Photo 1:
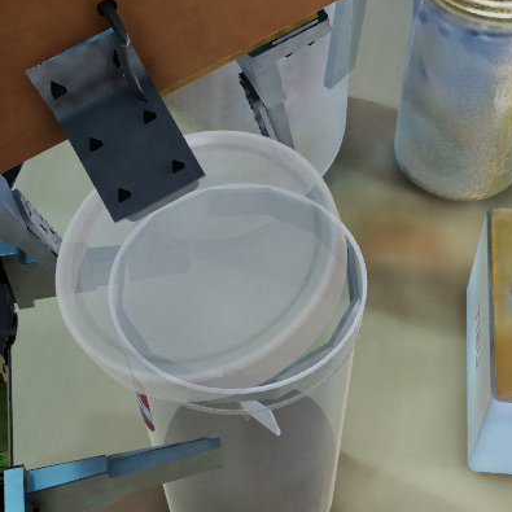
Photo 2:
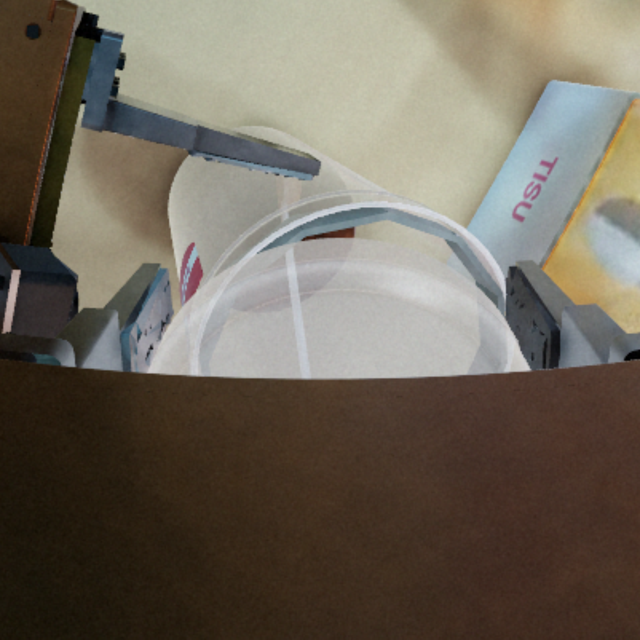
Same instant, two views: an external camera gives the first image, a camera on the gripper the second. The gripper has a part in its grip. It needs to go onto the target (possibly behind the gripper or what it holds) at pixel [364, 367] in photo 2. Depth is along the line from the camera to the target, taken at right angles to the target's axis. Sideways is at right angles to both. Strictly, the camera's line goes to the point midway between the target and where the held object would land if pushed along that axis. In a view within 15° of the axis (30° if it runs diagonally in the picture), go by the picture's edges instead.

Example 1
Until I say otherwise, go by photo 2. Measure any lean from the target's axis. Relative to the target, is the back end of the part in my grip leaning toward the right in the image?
No
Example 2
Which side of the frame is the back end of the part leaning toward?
Left
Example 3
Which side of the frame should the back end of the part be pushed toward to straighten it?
Right
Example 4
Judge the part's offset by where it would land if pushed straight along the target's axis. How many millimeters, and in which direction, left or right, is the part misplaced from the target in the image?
13 mm, left
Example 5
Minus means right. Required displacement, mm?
-13 mm
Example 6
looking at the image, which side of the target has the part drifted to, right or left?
left
